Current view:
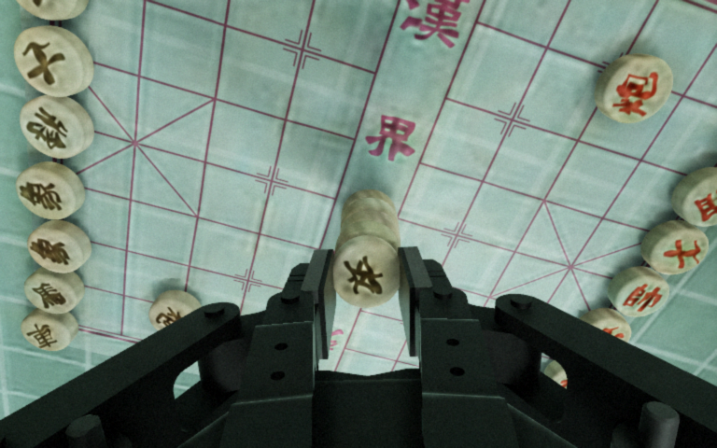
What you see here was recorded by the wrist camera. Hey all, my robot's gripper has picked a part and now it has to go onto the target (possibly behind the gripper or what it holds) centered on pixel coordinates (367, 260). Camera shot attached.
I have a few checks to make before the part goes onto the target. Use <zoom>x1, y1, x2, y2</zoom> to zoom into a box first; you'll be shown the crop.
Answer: <zoom>320, 210, 450, 340</zoom>
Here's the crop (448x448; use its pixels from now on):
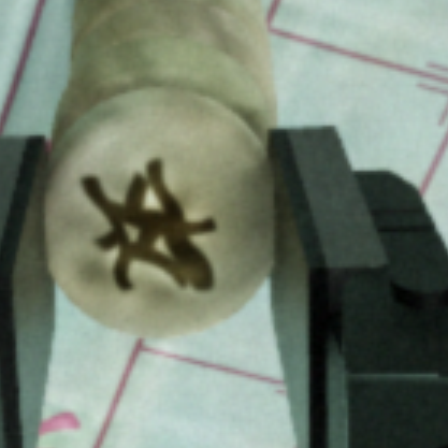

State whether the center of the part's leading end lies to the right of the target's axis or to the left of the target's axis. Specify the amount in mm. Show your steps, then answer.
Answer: Leading end at (159, 196), target at (161, 173)
Gap along the axis ≈ 4.4 mm
Pushed straight on, it lands at (159, 174)
Its miss has a component of 2.6 px to the left
Scale that way ≈ 9.08 px/mm
Offset = 2.6 / 9.08 = 0.3 mm
Answer: 0.3 mm left

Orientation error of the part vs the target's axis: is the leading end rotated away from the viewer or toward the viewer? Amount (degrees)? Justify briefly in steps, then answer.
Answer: If it were straight, the part would be seen about 34° from end-on
It's seen about 19° from end-on
Its back end leans 34 - 19 = 15° toward the viewer, so its leading end points away from the viewer
Answer: 15° away

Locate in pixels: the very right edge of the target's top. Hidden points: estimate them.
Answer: (275, 173)

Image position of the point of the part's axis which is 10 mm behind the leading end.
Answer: (160, 228)
